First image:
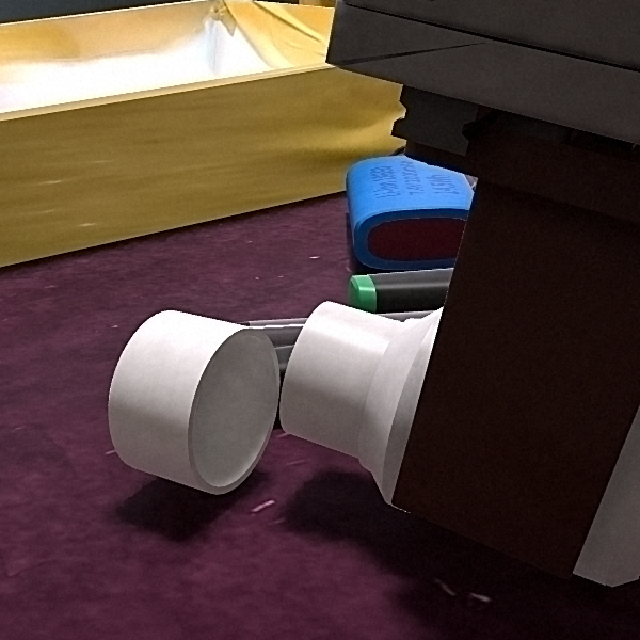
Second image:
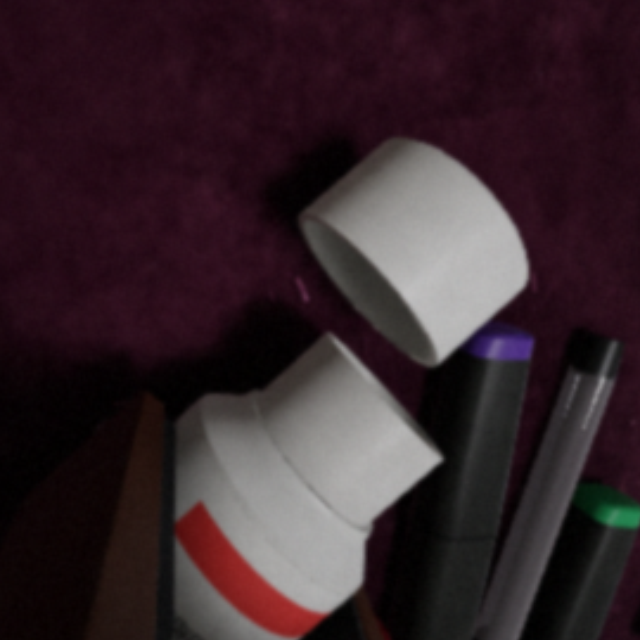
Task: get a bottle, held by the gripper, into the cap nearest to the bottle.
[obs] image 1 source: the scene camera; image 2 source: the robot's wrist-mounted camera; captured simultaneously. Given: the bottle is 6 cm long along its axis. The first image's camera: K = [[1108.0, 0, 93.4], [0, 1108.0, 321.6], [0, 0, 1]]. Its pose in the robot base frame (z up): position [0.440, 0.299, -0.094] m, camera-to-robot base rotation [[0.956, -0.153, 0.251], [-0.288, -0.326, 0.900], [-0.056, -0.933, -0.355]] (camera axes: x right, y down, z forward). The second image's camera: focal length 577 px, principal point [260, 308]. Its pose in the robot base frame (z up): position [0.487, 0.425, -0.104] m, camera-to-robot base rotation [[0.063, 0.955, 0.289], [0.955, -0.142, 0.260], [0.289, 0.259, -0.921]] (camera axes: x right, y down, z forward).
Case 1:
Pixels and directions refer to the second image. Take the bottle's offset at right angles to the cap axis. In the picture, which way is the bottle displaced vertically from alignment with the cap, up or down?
Down
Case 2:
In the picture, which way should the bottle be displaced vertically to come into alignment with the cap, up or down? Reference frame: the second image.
Up
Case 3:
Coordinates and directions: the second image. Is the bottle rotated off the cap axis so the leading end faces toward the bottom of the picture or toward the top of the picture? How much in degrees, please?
1° up
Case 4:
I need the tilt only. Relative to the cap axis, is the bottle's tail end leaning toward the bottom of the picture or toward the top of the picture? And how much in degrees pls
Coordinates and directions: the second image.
1° down
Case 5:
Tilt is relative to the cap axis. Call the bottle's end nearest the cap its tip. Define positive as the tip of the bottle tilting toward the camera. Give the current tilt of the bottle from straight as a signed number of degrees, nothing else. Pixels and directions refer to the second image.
10
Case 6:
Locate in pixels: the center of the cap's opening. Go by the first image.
[236, 411]
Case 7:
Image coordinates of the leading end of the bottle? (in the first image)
[309, 367]
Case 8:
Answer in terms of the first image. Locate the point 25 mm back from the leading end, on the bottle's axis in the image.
[447, 411]
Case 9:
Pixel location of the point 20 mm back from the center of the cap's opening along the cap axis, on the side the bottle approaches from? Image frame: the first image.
[338, 439]
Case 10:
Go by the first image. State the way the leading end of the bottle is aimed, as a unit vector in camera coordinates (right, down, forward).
[-0.83, -0.28, 0.48]
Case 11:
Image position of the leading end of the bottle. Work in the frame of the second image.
[384, 392]
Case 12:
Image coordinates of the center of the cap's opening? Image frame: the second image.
[364, 291]
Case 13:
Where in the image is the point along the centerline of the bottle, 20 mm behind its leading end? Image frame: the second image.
[286, 478]
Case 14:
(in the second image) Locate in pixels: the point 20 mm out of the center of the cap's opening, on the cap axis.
[264, 377]
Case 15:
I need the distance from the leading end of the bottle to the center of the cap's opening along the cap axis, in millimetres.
8
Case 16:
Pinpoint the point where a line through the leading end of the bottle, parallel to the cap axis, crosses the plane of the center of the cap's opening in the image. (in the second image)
[423, 358]
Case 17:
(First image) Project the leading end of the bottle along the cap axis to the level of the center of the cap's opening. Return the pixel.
[271, 358]
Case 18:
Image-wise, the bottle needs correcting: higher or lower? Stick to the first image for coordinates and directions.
Lower
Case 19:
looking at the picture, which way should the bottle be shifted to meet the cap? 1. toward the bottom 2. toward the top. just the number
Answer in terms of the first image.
1
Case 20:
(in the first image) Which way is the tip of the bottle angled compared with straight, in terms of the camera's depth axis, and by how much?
Toward the camera, 9°
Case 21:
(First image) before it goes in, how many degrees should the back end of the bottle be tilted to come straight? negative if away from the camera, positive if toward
+9°
